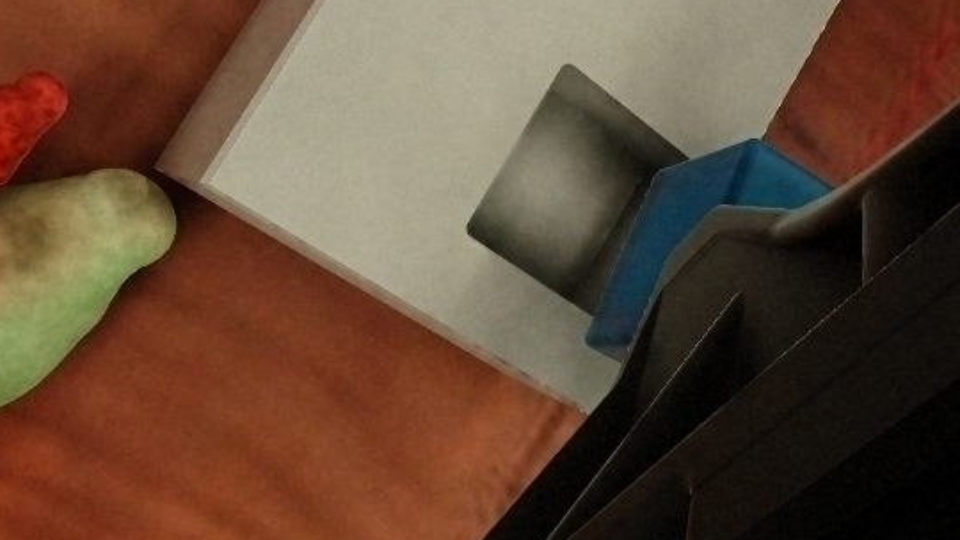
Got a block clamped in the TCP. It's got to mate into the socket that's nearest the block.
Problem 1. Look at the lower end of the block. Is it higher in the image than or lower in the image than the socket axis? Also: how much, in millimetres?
11.9 mm lower
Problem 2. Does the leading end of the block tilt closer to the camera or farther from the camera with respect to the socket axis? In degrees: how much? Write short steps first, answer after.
If it were straight, the block would be seen about 34° from end-on
It's seen about 28° from end-on
Its tail end leans 34 - 28 = 6° closer to the camera, so its leading end points farther from the camera
=> 6° farther
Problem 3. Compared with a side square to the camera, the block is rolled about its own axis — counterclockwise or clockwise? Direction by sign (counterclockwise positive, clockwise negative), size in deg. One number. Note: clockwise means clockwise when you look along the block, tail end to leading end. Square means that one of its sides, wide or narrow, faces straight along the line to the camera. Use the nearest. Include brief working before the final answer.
Across its leading end, its midline runs from (661, 386) to (731, 213)
Square to the camera, that would run from (708, 393) to (685, 202)
So it's rolled about 32° clockwise
=> -32
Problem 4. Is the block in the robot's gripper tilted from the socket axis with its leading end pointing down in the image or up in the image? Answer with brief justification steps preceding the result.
Leading end at (697, 298)
10 mm back along its center line: (727, 294)
If it were straight, that would be at (732, 307)
The difference has a component of 12.1 px up in the image
At about 6.5 px/mm, that's 12.1 / 6.5 = 1.9 mm
Its tail end leans asin(1.9 / 10) = 11° that way, so its leading end points down in the image
=> Down
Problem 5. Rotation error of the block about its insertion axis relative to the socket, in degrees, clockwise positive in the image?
-4
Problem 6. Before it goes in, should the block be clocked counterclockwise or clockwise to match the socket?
clockwise
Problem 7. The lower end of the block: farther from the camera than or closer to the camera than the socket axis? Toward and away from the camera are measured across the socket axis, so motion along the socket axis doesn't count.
Farther
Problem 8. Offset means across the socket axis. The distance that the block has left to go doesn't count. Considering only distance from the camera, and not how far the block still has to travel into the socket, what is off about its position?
It is too far from the camera
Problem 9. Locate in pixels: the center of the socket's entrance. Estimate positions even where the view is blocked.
(590, 199)
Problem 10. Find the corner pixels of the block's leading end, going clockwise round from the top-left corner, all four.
(654, 167), (804, 257), (738, 425), (578, 344)
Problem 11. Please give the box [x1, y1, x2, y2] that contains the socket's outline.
[462, 59, 704, 330]
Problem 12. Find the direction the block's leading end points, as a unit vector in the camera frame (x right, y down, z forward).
[-0.45, 0.03, 0.89]
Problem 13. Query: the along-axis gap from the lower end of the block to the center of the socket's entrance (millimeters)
12.9
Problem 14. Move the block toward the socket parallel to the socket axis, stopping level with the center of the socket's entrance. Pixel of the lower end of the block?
(656, 287)
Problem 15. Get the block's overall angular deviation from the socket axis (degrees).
13
